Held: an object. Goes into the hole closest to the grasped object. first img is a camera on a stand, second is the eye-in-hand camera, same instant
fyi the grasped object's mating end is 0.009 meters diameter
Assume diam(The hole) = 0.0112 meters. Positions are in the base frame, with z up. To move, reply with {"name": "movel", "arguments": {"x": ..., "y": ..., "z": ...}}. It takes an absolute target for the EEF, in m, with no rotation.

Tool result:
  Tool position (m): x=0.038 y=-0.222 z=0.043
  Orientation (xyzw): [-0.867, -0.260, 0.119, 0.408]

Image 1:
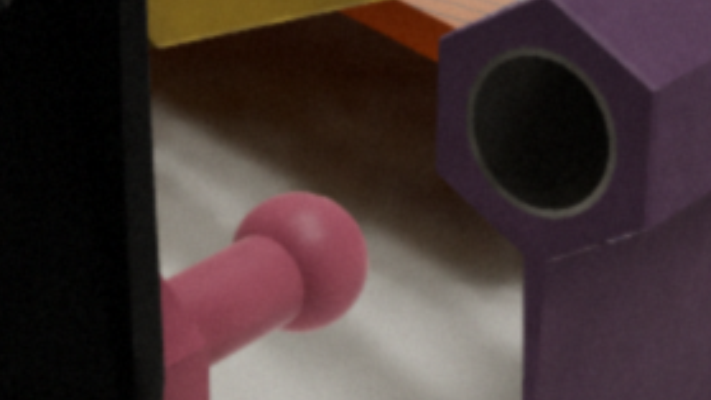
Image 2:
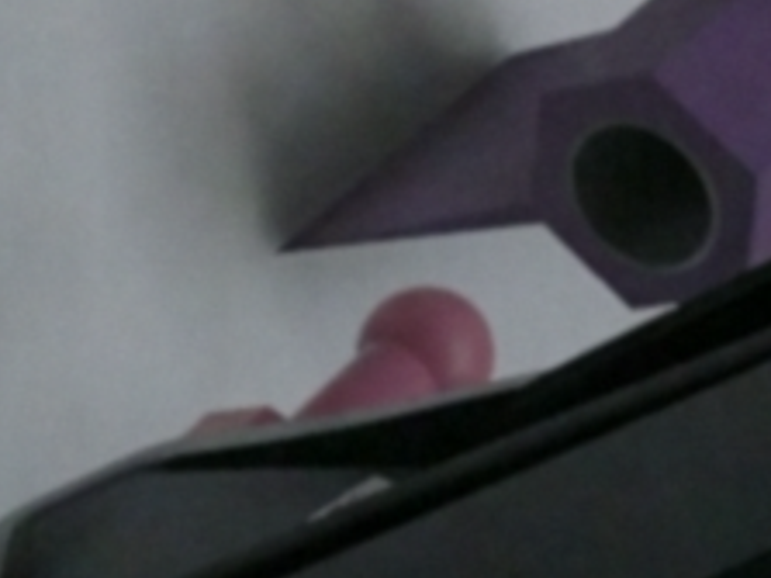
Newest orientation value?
[-0.867, -0.260, 0.119, 0.408]
